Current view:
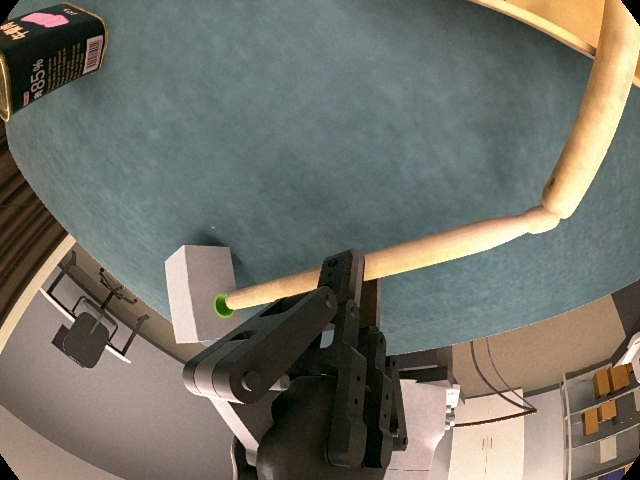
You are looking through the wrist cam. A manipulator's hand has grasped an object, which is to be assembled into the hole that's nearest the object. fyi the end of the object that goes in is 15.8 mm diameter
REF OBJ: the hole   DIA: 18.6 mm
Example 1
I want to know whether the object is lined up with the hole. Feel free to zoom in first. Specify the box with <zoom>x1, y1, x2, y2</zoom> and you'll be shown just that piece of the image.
<zoom>190, 240, 290, 340</zoom>
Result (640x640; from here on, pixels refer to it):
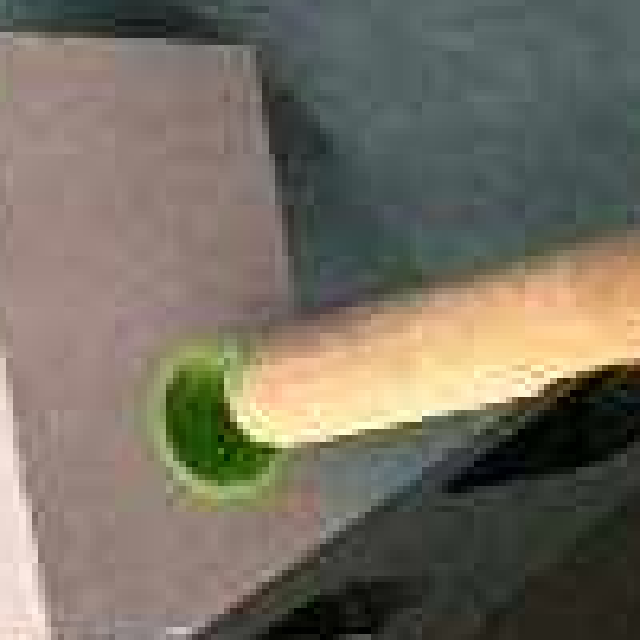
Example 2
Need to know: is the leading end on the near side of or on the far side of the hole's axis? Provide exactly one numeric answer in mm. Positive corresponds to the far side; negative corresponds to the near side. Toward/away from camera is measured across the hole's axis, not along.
6
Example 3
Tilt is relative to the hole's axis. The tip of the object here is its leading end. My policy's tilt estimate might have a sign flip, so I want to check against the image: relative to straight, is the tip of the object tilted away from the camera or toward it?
The tip is tilted toward the camera.
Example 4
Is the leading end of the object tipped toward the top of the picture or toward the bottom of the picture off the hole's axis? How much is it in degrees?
up, 3°
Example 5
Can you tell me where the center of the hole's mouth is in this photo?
[222, 418]
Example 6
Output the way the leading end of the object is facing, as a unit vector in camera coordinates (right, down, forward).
[-0.81, 0.28, 0.52]
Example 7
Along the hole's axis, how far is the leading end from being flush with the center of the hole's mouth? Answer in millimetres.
2 mm
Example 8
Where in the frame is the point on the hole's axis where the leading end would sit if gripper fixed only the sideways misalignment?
[231, 416]
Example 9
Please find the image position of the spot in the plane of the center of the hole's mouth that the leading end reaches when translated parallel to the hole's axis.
[251, 394]
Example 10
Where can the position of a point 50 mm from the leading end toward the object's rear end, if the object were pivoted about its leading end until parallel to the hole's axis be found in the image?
[486, 320]
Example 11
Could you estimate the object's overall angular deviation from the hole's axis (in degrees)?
5°
